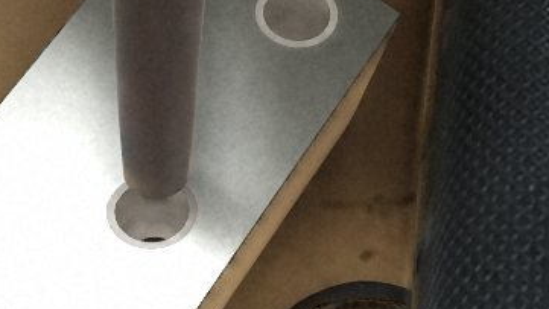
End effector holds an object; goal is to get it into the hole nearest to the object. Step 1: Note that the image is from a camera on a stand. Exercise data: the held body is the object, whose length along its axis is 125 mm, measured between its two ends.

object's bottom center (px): (156, 175)
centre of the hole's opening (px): (152, 210)
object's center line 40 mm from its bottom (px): (156, 34)
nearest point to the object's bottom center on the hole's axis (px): (152, 208)
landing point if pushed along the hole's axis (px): (156, 177)

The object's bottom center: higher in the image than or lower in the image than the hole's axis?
higher

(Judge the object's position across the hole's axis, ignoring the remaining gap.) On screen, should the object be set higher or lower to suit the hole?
lower

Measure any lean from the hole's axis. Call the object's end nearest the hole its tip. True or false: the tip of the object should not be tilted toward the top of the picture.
False

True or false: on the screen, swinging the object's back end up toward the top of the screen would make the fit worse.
True
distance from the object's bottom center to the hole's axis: 4 mm
